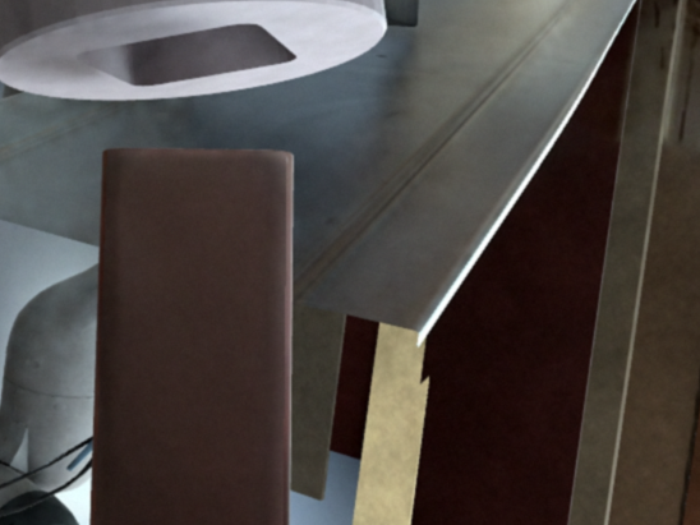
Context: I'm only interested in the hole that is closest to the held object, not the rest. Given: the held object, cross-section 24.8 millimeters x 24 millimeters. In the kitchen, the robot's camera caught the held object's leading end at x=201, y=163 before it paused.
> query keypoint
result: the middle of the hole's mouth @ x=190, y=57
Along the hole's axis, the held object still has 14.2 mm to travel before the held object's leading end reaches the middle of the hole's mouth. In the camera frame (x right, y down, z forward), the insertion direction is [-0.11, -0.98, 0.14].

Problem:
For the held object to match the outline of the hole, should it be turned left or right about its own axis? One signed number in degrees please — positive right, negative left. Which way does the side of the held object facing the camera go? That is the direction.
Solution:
-15
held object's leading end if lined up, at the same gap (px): x=202, y=161
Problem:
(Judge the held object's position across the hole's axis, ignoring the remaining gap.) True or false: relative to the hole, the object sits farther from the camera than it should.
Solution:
True
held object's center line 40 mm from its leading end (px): x=194, y=471
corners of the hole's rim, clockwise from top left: x=66, y=55, x=254, y=20, x=301, y=60, x=138, y=88
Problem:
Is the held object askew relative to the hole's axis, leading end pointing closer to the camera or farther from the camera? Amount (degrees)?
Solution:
farther, 1°
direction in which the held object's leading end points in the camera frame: [0.01, -0.99, 0.15]
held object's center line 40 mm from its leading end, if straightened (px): x=234, y=468
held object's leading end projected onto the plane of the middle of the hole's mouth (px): x=189, y=60
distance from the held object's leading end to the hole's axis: 1.6 mm
